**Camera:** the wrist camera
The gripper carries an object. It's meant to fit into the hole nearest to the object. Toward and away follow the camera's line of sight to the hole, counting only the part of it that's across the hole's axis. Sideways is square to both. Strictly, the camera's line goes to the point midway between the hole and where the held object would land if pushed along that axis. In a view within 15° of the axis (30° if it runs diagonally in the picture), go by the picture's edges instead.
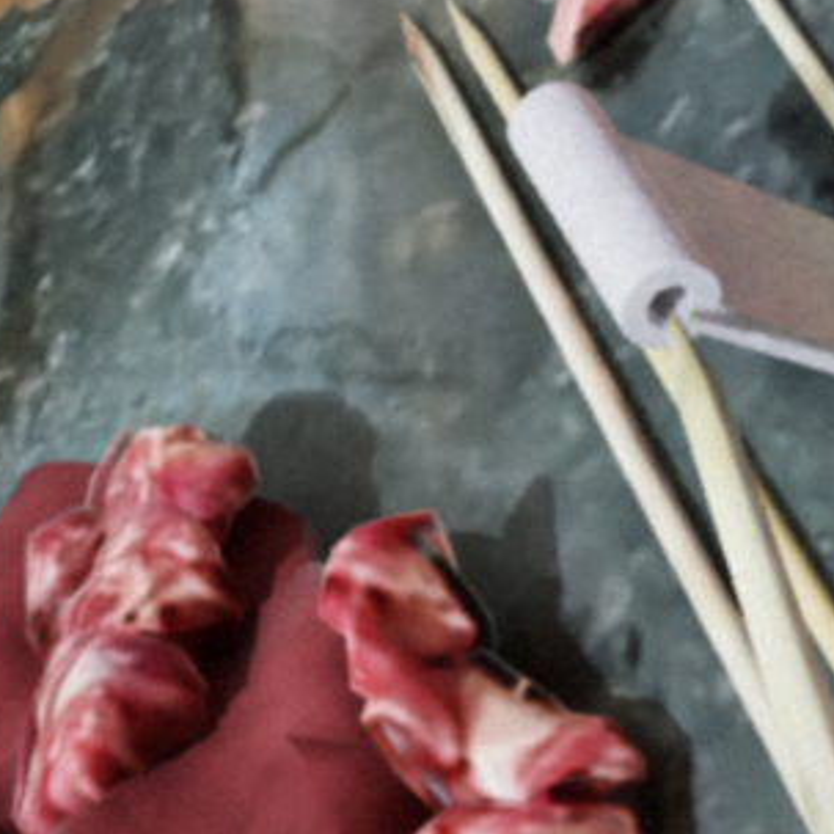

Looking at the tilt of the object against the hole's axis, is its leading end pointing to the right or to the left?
right
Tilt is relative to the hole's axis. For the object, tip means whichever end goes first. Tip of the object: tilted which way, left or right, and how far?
7.5° to the right
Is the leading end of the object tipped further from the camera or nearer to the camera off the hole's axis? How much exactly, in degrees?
further, 14.0°
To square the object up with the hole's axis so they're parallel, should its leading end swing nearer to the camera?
yes
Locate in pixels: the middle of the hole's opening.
(671, 307)
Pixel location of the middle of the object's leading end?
(672, 314)
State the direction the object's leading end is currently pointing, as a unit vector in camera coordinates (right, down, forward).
[-0.01, -0.37, 0.93]
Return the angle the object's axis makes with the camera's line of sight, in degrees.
31.6°
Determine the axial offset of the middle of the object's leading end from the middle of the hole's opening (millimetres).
1.2 mm
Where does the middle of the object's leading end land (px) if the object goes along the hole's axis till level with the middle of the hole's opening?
(668, 307)
